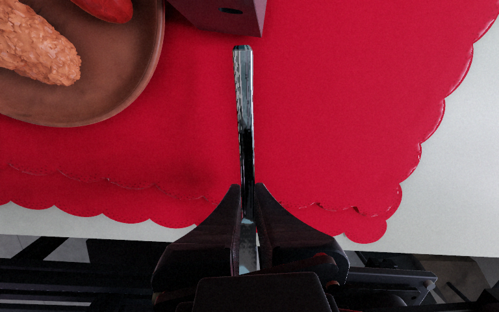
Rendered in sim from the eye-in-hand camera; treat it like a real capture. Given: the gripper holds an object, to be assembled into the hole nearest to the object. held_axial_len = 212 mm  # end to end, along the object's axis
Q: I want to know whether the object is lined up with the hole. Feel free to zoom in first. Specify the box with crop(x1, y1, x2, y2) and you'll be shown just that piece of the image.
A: crop(170, 0, 300, 130)
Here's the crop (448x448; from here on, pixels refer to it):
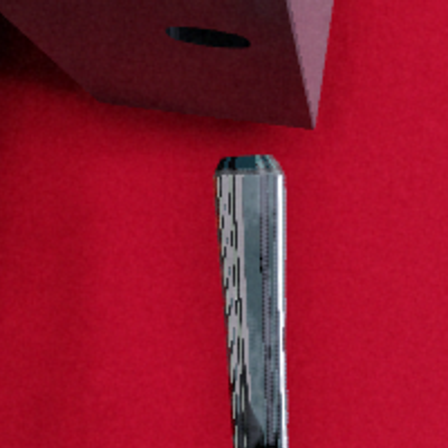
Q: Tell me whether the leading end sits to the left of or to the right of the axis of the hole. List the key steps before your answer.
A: Leading end at (248, 157), hole at (207, 37)
Gap along the axis ≈ 12.5 mm
Pushed straight in, it lands at (259, 53)
Its miss has a component of 53.6 px right
Scale that way ≈ 7.52 px/mm
Offset = 53.6 / 7.52 = 7.1 mm
So: Right
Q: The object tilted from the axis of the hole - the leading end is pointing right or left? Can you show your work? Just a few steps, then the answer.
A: Leading end at (248, 157)
30 mm back along its center line: (254, 371)
If it were straight, that would be at (223, 370)
The difference has a component of 31.3 px right
At about 6.2 px/mm, that's 31.3 / 6.2 = 5.0 mm
Its rear end leans asin(5.0 / 30) = 10° that way, so its leading end points left
So: Left
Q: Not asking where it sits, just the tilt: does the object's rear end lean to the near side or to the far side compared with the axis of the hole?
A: Far side
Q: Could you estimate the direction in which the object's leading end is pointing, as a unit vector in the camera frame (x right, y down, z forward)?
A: [-0.02, -0.92, -0.39]
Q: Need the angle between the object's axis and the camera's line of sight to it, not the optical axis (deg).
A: 81 degrees
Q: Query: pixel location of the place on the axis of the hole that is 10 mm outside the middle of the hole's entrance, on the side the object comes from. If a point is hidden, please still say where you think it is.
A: (200, 124)
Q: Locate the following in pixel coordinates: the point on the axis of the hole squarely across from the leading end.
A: (198, 145)
